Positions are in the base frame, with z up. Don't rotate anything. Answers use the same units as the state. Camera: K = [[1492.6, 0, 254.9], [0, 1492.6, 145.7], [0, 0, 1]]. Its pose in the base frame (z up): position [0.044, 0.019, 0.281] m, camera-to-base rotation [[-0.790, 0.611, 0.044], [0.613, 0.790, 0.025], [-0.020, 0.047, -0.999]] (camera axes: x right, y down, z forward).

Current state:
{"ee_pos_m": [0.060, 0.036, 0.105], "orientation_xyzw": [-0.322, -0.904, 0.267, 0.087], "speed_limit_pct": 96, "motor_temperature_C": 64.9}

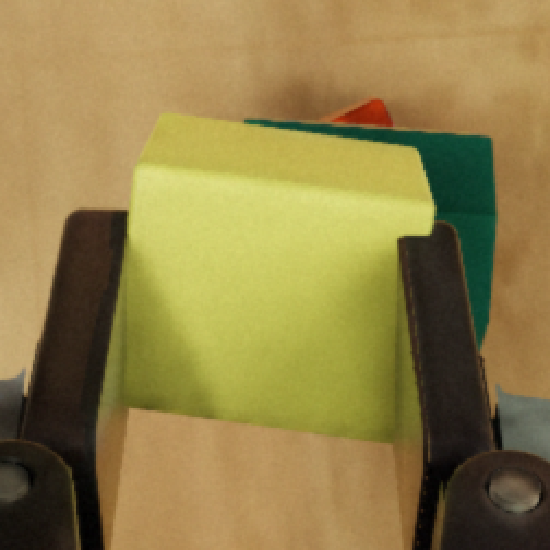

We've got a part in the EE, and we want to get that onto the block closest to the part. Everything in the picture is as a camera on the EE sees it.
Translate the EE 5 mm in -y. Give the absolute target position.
[0.060, 0.031, 0.105]
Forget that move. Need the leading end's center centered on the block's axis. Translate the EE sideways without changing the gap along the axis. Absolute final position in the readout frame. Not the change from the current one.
[0.053, 0.048, 0.105]
